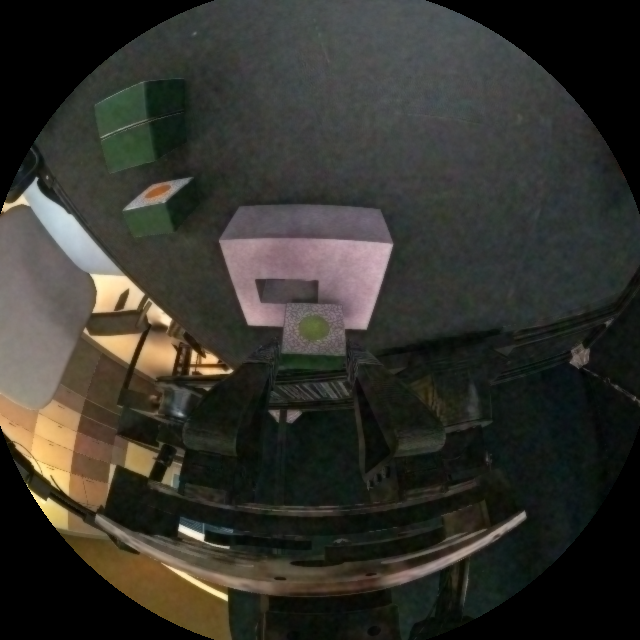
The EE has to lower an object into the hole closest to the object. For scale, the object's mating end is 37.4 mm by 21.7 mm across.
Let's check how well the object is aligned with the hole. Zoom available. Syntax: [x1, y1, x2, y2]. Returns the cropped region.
[210, 220, 420, 430]
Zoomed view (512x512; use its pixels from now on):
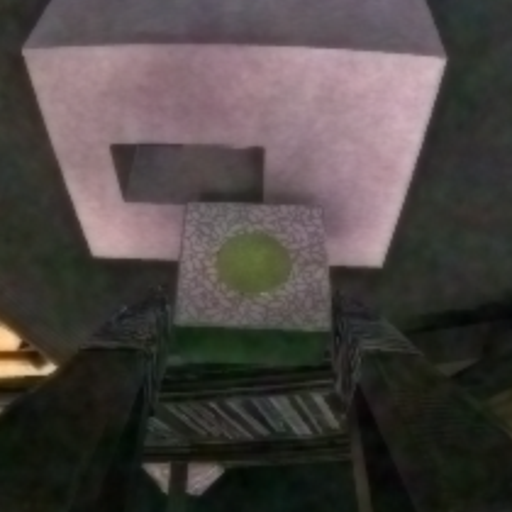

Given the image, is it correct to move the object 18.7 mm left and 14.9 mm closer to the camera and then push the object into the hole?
Yes. It's already straight, so go ahead.

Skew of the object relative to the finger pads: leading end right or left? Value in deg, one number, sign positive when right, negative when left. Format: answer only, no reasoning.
0

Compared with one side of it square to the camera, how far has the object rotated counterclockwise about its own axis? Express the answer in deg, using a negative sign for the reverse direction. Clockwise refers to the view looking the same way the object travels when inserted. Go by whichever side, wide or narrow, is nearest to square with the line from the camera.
-1
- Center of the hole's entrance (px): (188, 176)
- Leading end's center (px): (253, 225)
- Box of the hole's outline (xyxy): [108, 142, 265, 207]
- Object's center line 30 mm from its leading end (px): (251, 320)
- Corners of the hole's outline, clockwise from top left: (108, 142), (265, 145), (263, 207), (123, 203)
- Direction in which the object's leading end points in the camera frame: [0.01, -0.81, 0.58]
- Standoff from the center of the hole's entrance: 2.7 mm
